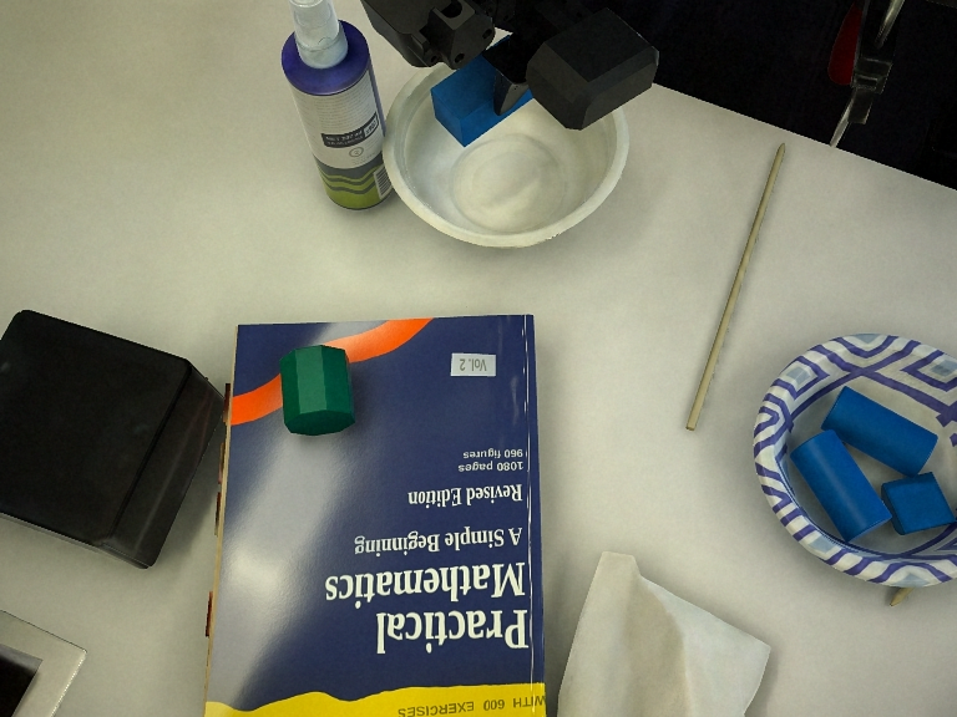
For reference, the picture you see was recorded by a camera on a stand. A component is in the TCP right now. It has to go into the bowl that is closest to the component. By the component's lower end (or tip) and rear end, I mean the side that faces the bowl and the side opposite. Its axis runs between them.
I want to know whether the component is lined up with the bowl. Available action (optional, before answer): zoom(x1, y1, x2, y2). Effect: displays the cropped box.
zoom(230, 0, 700, 470)
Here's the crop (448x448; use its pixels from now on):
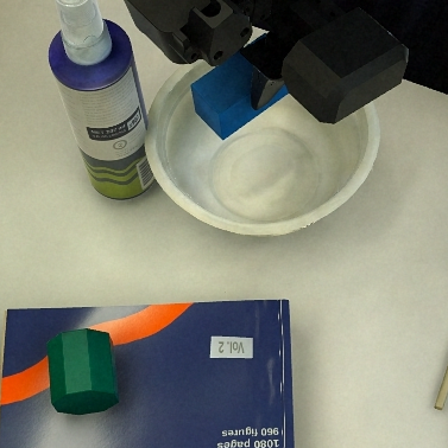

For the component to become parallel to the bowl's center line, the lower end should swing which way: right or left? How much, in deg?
1 deg left

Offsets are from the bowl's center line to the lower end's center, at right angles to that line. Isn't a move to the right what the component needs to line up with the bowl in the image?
Yes

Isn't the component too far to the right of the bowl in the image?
No

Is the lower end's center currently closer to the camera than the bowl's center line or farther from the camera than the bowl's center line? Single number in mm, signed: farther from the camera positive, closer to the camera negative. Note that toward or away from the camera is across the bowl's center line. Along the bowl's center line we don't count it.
7.3

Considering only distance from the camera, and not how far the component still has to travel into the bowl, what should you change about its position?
Move it closer to the camera

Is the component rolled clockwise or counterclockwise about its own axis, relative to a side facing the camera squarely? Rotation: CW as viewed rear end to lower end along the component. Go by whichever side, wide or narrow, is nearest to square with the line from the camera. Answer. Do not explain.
counterclockwise

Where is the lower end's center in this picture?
(245, 100)

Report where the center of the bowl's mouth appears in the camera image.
(261, 131)

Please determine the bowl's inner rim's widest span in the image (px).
209

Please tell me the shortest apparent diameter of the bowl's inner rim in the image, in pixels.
175

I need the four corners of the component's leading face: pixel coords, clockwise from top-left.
(195, 112), (267, 61), (295, 89), (222, 141)

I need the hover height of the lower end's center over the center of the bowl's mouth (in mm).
24.6

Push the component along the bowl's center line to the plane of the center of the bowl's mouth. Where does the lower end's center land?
(247, 122)

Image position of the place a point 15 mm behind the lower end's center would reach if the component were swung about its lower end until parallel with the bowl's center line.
(244, 86)
